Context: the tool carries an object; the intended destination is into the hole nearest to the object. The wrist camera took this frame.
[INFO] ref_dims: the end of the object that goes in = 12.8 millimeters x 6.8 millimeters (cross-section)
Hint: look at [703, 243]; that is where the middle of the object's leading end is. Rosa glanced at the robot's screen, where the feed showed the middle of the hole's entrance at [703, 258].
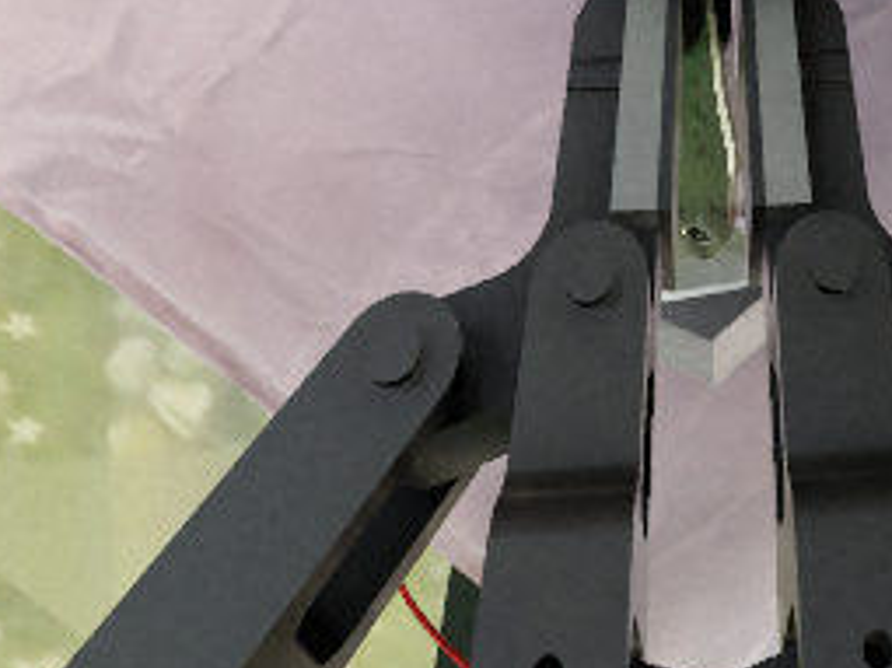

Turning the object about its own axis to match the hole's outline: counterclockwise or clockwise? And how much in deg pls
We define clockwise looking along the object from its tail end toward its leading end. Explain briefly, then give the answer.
Across its leading end, its midline runs from [686, 237] to [719, 248]
Matched to the hole, that would run from [685, 245] to [720, 240]
So it's rolled about 27° clockwise
Final answer: 27 degrees counterclockwise

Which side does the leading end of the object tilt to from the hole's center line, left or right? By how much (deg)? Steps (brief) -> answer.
Leading end at [703, 243]
50 mm back along its center line: [700, 101]
If it were straight, that would be at [694, 105]
The difference has a component of 6.3 px right
At about 6.43 px/mm, that's 6.3 / 6.43 = 1.0 mm
Its tail end leans asin(1.0 / 50) = 1° that way, so its leading end points left
Final answer: 1 degree left

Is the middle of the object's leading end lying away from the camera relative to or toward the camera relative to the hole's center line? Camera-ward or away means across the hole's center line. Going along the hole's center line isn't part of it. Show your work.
Leading end at [703, 243], hole at [703, 258]
Gap along the axis ≈ 0.8 mm
Pushed straight in, it lands at [703, 244]
Its miss has a component of 13.0 px away from the camera
Scale that way ≈ 5.65 px/mm
Offset = 13.0 / 5.65 = 2.3 mm
Final answer: away

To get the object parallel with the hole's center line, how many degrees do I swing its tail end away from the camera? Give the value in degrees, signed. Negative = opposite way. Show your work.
If it were straight, the object would be seen about 22° from end-on
It's seen about 23° from end-on
Its tail end leans 23 - 22 = 1° away from the camera, so its leading end points toward the camera
Final answer: -1

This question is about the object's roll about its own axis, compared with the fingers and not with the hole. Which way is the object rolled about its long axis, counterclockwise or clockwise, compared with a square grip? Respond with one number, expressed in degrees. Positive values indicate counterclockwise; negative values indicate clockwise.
-20

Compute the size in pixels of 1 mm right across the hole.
5.4
